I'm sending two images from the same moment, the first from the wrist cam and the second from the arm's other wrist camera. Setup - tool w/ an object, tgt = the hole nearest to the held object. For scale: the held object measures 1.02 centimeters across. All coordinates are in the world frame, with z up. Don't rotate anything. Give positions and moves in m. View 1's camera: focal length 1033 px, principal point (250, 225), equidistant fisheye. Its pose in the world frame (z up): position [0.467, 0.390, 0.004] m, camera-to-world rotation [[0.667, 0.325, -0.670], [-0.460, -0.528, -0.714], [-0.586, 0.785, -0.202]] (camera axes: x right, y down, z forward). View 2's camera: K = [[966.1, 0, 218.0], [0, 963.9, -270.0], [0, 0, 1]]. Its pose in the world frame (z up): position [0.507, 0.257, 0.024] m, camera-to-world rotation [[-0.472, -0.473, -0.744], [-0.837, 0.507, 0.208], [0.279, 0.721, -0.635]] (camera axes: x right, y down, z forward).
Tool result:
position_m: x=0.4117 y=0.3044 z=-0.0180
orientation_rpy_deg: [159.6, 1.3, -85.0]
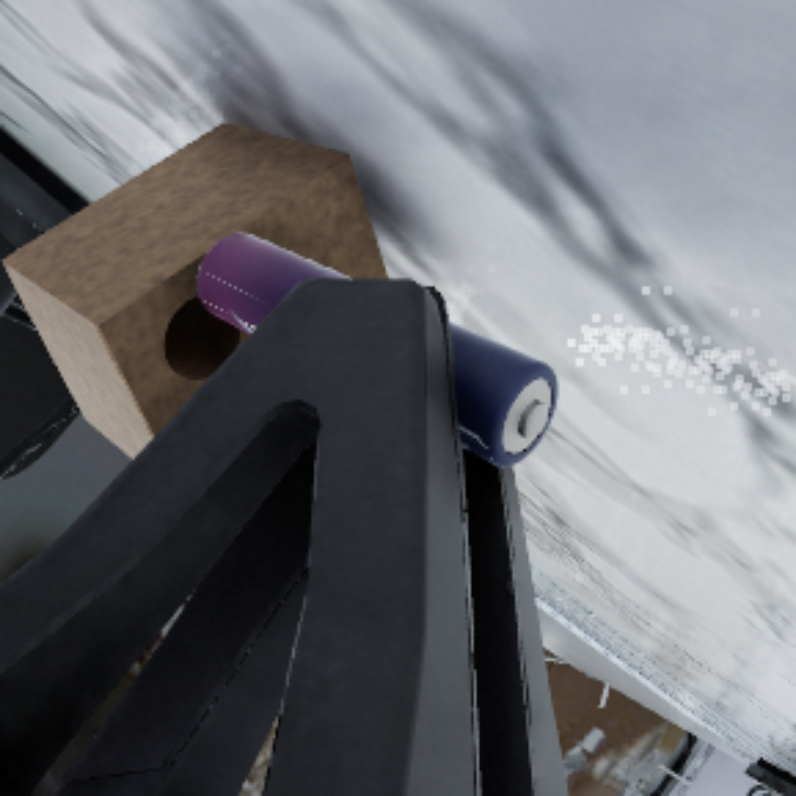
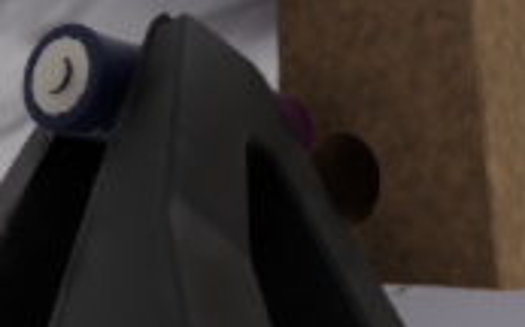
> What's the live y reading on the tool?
0.3044
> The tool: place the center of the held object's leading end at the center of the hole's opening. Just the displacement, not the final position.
x=-0.0017 y=-0.0052 z=0.0074
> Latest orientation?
[159.6, 1.3, -85.0]
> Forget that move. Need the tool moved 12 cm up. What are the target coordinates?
x=0.4117 y=0.3044 z=0.1020
